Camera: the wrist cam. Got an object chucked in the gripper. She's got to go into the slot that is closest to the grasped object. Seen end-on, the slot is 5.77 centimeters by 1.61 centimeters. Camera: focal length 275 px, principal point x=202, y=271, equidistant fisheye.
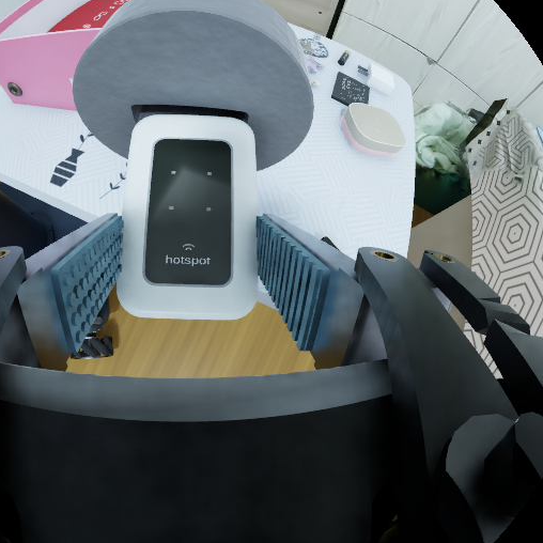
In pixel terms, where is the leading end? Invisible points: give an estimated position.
x=193, y=121
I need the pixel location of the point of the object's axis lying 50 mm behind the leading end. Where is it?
x=189, y=217
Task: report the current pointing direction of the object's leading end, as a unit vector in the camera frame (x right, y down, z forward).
[0.03, -0.99, 0.10]
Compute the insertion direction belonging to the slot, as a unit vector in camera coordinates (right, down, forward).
[0.12, -0.97, 0.21]
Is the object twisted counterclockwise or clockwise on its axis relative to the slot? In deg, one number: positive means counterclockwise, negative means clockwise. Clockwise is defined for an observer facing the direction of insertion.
-3
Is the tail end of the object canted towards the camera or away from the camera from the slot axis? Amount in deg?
Away, 5°
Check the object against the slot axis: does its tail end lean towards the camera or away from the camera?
Away
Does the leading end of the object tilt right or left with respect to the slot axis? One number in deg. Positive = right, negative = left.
-6
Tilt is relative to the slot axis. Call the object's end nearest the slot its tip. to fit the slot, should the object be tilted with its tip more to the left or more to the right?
right
